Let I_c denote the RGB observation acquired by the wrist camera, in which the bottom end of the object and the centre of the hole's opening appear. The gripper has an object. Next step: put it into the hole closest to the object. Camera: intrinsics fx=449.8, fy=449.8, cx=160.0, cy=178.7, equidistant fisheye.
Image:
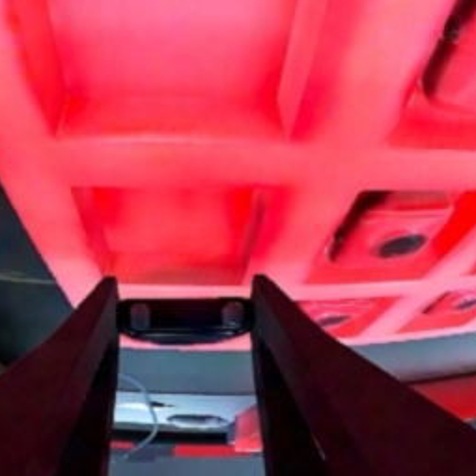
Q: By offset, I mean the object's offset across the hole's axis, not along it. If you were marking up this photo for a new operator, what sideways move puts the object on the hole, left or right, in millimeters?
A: Left, 4 mm
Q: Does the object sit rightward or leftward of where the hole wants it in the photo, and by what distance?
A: Rightward, 4 mm
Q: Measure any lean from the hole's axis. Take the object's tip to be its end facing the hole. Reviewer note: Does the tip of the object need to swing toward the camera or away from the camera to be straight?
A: The tip needs to swing 13° away from the camera.
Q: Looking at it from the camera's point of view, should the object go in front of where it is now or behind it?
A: front
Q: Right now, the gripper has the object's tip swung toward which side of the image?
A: Left
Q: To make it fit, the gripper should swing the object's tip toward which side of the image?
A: Right
